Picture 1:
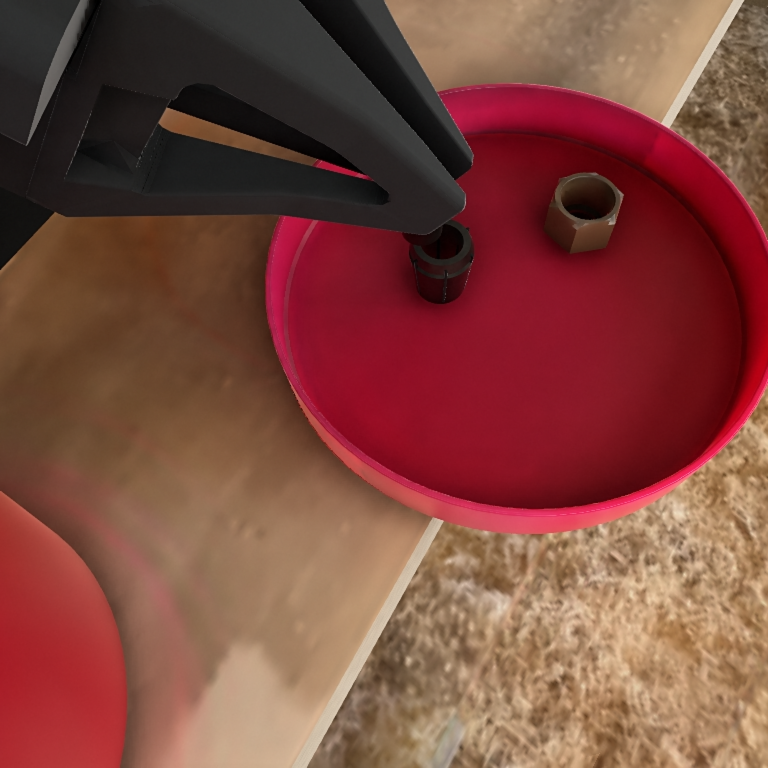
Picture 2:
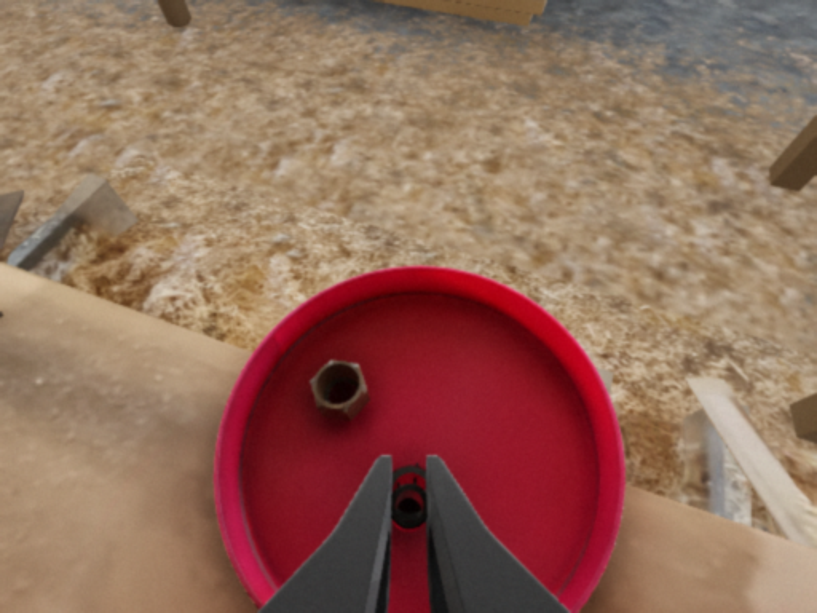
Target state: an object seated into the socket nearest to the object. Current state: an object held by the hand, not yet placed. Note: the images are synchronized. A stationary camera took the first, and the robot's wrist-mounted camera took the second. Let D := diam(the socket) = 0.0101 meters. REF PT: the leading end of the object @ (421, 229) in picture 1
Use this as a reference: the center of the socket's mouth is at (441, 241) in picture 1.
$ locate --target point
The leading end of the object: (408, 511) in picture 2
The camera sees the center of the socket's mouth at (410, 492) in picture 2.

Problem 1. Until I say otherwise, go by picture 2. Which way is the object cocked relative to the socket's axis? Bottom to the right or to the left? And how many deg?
1° left

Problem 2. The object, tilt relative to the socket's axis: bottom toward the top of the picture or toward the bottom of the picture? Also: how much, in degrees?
1° up

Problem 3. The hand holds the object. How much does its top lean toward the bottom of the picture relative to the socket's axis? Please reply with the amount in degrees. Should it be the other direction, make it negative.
1

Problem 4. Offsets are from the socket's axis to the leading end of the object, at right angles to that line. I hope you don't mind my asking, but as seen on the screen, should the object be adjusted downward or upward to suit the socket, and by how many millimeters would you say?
Upward, 4.9 mm

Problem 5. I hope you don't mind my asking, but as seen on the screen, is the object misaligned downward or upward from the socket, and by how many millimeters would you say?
Downward, 4.9 mm
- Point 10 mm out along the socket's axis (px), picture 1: (443, 214)
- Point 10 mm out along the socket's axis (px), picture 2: (410, 487)
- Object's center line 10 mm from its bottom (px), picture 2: (409, 507)
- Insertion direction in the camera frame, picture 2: [0.02, 0.51, 0.86]
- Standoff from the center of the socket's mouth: 2.9 mm
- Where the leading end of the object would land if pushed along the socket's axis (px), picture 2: (409, 512)
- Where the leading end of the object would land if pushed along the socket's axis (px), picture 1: (421, 237)

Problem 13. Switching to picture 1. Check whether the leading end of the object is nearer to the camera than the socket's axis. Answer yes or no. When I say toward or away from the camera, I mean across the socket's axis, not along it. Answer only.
No

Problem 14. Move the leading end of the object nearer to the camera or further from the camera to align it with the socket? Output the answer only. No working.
Nearer

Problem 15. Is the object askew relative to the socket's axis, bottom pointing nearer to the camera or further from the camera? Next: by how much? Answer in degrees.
1° further
